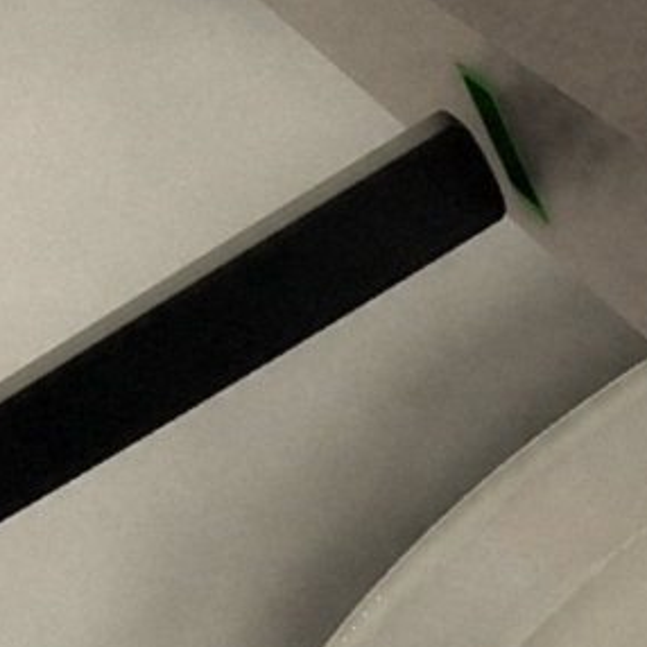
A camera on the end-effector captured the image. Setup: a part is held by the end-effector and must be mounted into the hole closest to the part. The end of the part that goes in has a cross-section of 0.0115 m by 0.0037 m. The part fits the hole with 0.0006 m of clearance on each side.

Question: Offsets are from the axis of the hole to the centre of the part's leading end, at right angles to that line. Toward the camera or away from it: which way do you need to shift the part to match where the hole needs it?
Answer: Toward

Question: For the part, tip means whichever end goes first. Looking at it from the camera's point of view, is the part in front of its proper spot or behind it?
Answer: behind

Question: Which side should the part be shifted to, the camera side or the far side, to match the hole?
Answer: The camera side, 1.6 mm.

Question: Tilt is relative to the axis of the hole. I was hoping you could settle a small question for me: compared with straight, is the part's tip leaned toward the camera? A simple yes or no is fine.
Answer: Yes

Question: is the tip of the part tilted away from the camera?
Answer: no

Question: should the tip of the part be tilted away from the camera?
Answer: yes
